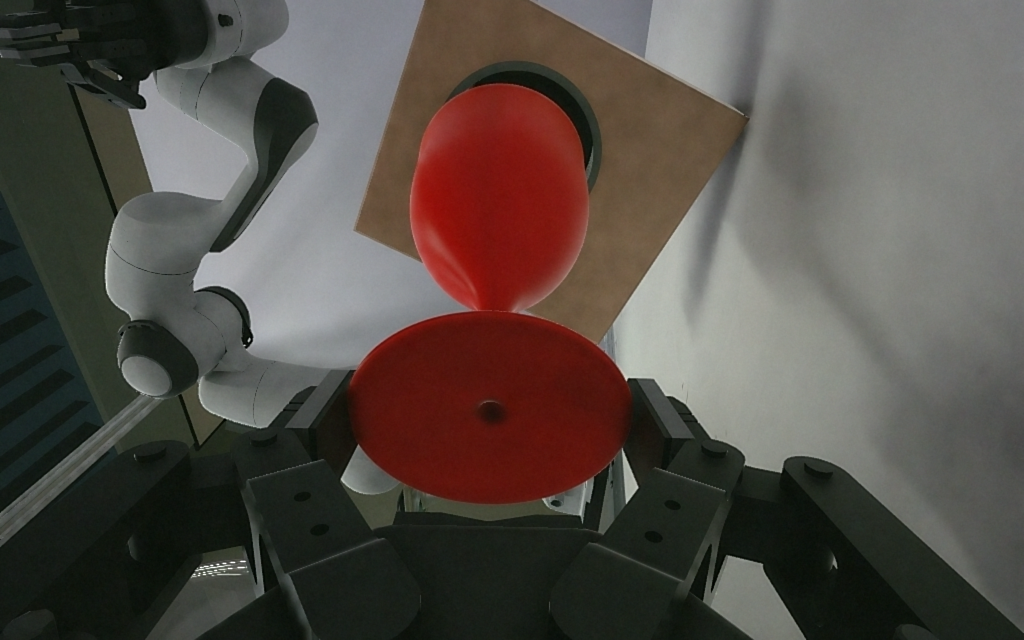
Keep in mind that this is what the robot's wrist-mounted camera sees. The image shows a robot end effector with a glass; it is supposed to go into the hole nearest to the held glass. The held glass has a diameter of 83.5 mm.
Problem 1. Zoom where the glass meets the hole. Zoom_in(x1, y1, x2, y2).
zoom_in(240, 0, 850, 610)
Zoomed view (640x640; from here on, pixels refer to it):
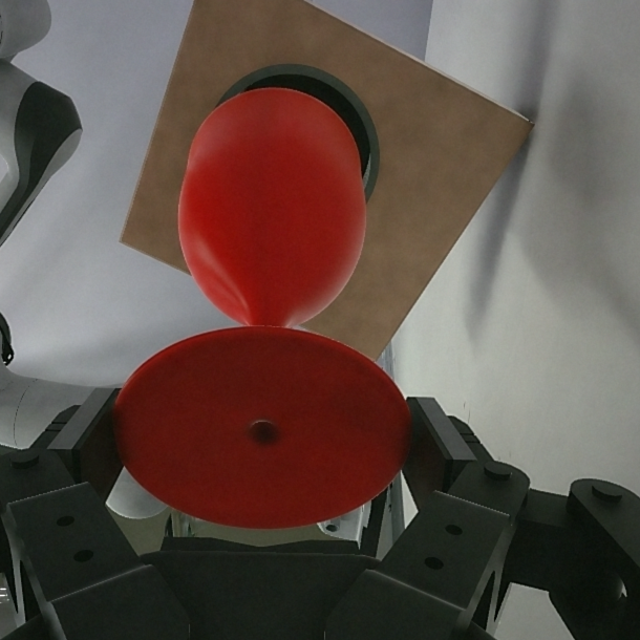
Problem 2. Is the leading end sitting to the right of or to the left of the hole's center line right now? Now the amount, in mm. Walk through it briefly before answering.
Leading end at (274, 178), hole at (289, 161)
Gap along the axis ≈ 32.1 mm
Pushed straight in, it lands at (282, 162)
Its miss has a component of 6.9 px left
Scale that way ≈ 1.86 px/mm
Offset = 6.9 / 1.86 = 3.7 mm
=> Left, 3.7 mm
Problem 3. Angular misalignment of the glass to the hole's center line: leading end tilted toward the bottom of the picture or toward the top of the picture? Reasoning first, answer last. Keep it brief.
Leading end at (274, 178)
50 mm back along its center line: (272, 227)
If it were straight, that would be at (256, 209)
The difference has a component of 17.7 px toward the bottom of the picture
At about 2.35 px/mm, that's 17.7 / 2.35 = 7.5 mm
Its back end leans asin(7.5 / 50) = 9° that way, so its leading end points toward the top of the picture
=> Up
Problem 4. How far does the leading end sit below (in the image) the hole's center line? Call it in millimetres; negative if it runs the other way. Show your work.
Leading end at (274, 178), hole at (289, 161)
Gap along the axis ≈ 32.1 mm
Pushed straight in, it lands at (282, 162)
Its miss has a component of 1.0 px toward the bottom of the picture
Scale that way ≈ 1.91 px/mm
Offset = 1.0 / 1.91 = 0.5 mm
=> 0.5
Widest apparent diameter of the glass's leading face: 173 px
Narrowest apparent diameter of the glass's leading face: 165 px
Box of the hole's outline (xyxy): [212, 74, 370, 237]
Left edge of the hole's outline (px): (211, 159)
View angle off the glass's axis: 23°
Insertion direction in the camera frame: [0.13, -0.50, 0.86]
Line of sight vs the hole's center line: 15°
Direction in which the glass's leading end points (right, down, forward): [0.00, -0.63, 0.78]
